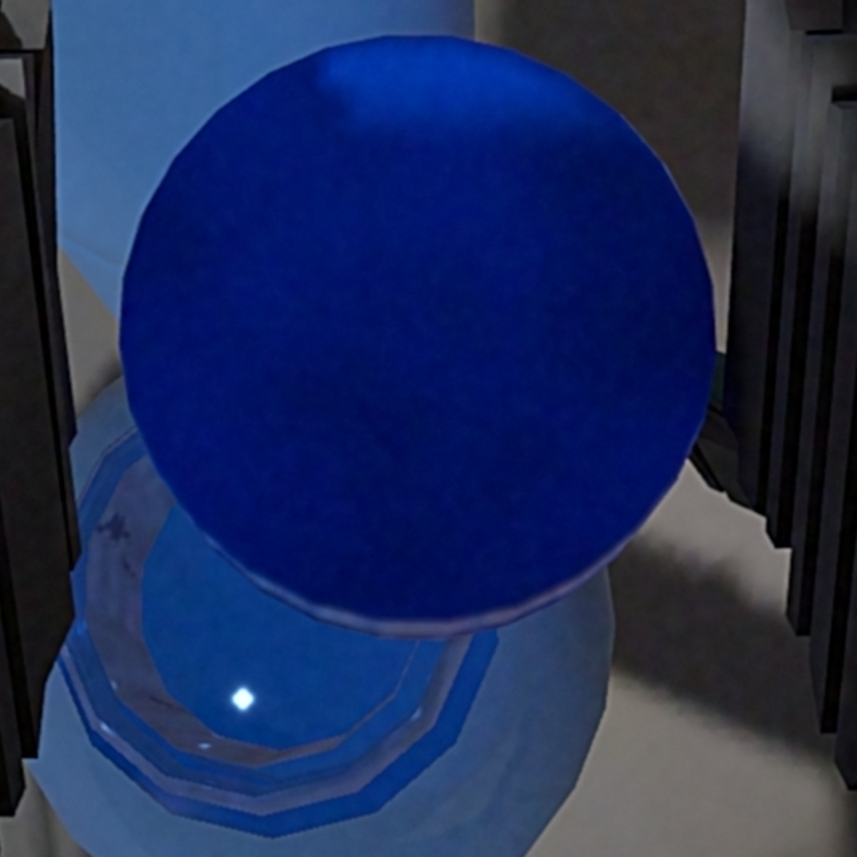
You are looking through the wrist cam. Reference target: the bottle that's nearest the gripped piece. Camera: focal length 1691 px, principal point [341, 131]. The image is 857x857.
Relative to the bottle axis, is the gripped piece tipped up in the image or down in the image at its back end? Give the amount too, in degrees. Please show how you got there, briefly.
Leading end at [414, 358]
10 mm back along its center line: [415, 321]
If it were straight, that would be at [416, 321]
The difference has a component of 0.3 px up in the image
At about 20.44 px/mm, that's 0.3 / 20.44 = 0.0 mm
Its back end leans asin(0.0 / 10) = 0° that way
=> 0 degrees

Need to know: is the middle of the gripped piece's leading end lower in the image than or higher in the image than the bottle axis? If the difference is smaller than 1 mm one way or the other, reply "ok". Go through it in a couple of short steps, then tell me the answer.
Leading end at [414, 358], bottle at [256, 580]
Gap along the axis ≈ 15.1 mm
Pushed straight on, it lands at [412, 400]
Its miss has a component of 179.2 px up in the image
Scale that way ≈ 16.53 px/mm
Offset = 179.2 / 16.53 = 10.8 mm
=> higher

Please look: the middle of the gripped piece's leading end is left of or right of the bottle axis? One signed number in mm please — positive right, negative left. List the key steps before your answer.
Leading end at [414, 358], bottle at [256, 580]
Gap along the axis ≈ 15.1 mm
Pushed straight on, it lands at [412, 400]
Its miss has a component of 155.3 px right
Scale that way ≈ 16.25 px/mm
Offset = 155.3 / 16.25 = 9.6 mm
=> 9.6

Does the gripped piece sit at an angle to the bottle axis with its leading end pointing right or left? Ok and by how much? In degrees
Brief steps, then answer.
Leading end at [414, 358]
10 mm back along its center line: [415, 321]
If it were straight, that would be at [416, 321]
The difference has a component of 1.0 px left
At about 20.73 px/mm, that's 1.0 / 20.73 = 0.0 mm
Its back end leans asin(0.0 / 10) = 0° that way
=> 0 degrees
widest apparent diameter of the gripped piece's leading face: 542 px
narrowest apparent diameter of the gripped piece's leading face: 532 px
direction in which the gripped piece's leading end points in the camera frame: [0.04, 0.31, 0.95]
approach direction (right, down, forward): [0.03, 0.30, 0.95]
